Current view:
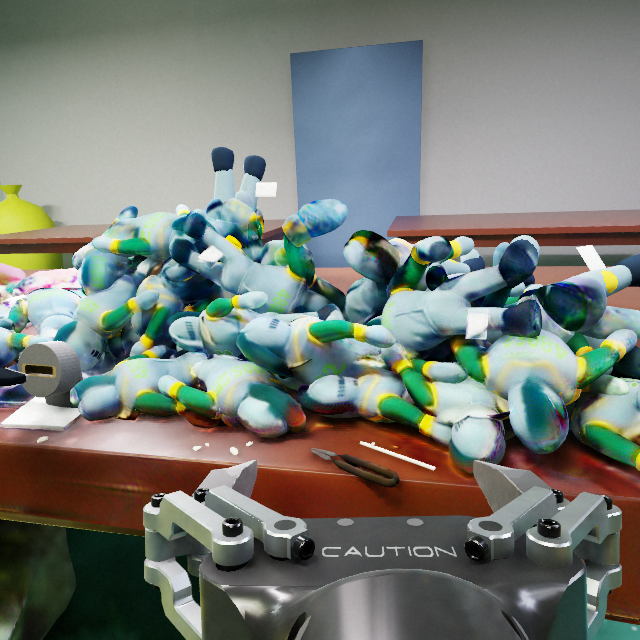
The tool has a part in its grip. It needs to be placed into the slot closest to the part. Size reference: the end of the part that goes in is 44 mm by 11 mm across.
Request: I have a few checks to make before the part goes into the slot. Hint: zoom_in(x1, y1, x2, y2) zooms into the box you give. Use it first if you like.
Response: zoom_in(0, 330, 100, 430)
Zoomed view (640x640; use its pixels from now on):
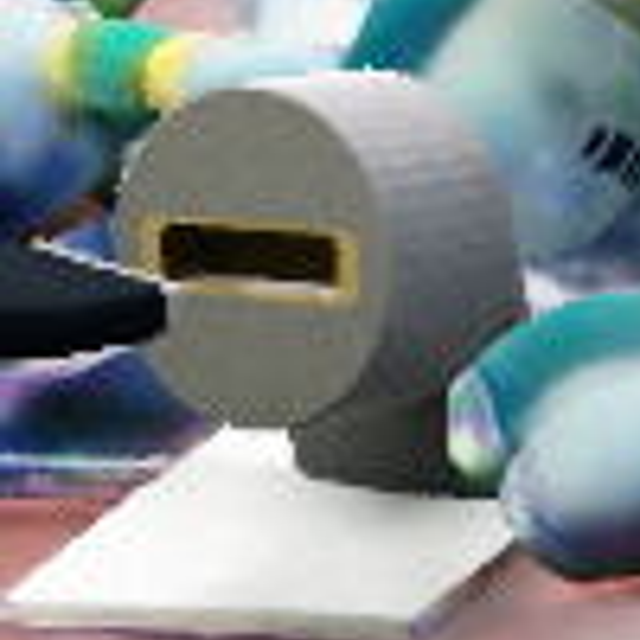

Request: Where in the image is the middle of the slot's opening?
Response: [248, 259]

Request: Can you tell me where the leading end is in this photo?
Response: [108, 284]

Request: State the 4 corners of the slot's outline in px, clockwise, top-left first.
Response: [160, 221], [337, 235], [338, 298], [161, 283]

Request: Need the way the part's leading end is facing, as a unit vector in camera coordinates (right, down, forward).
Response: [0.34, -0.06, 0.94]

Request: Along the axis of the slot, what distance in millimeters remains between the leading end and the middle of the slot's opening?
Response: 32 mm

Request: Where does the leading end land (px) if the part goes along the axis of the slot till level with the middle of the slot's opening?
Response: [248, 259]

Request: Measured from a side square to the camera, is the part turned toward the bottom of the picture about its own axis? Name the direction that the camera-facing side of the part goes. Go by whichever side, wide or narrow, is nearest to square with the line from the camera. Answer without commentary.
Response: Yes

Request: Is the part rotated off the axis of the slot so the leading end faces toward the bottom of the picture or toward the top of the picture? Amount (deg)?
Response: 0°

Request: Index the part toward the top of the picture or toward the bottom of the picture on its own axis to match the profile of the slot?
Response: Up
